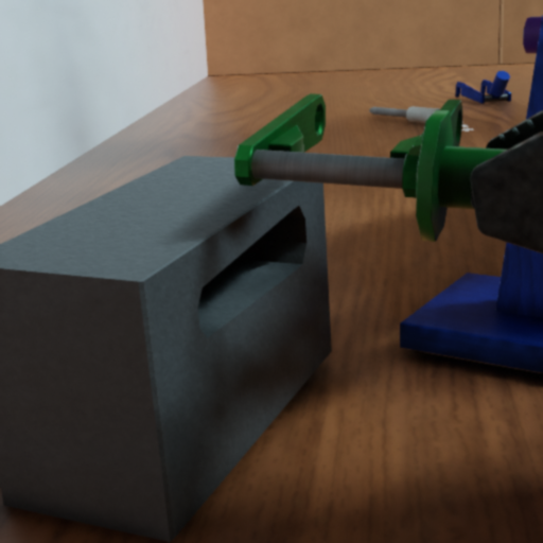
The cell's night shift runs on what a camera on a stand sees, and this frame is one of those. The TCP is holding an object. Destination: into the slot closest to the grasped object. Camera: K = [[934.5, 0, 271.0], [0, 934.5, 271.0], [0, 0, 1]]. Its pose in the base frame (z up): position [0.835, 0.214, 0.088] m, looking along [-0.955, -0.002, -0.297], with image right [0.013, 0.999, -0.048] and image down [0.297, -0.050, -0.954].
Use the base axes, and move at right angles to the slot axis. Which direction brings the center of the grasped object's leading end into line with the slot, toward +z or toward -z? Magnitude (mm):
-z, 35.4 mm

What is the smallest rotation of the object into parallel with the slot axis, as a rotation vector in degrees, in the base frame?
[2, -1, -5]

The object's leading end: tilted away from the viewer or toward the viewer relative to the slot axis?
Toward

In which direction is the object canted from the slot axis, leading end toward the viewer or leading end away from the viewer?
Toward

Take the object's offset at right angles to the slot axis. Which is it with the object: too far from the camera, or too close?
Too close to the camera, 1.1 mm.

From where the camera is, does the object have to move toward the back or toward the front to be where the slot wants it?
back

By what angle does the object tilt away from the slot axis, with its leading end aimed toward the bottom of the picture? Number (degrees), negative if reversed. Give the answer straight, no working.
-1

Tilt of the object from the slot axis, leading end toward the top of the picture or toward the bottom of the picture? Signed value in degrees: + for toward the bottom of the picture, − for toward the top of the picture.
-1

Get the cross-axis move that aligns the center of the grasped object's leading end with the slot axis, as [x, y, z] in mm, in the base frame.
[7.3, -3.3, -35.4]

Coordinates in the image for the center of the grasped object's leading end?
(278, 138)

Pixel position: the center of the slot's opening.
(258, 269)

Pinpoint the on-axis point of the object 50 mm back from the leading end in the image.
(463, 148)

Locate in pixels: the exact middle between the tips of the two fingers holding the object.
(482, 186)

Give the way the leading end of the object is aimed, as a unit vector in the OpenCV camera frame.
[-0.95, -0.10, 0.31]

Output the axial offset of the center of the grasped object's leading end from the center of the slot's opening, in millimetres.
4.2 mm

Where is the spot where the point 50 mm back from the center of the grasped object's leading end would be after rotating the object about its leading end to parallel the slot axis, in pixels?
(460, 142)

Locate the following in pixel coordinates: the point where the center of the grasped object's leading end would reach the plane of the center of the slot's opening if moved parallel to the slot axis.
(264, 137)
